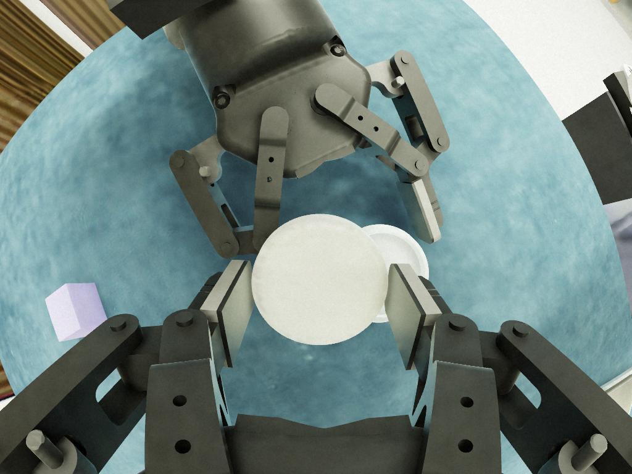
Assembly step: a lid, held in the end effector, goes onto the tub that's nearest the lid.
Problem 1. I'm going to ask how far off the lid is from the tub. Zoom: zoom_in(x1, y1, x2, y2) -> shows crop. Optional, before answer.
zoom_in(150, 124, 500, 474)
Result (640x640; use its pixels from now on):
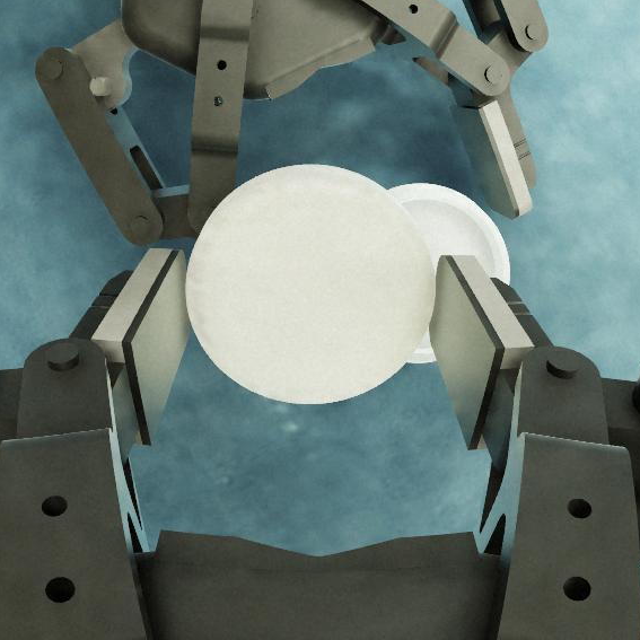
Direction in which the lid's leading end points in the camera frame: [-0.01, -0.24, 0.97]
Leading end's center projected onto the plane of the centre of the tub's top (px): [311, 280]
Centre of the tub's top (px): [429, 275]
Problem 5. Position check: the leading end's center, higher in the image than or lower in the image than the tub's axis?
Lower
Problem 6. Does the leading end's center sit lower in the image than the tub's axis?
Yes
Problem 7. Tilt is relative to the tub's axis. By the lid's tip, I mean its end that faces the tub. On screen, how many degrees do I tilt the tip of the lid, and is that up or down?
19°, down
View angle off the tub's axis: 12 deg
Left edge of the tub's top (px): [342, 276]
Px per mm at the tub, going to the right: 3.8
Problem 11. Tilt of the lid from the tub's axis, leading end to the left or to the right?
Left
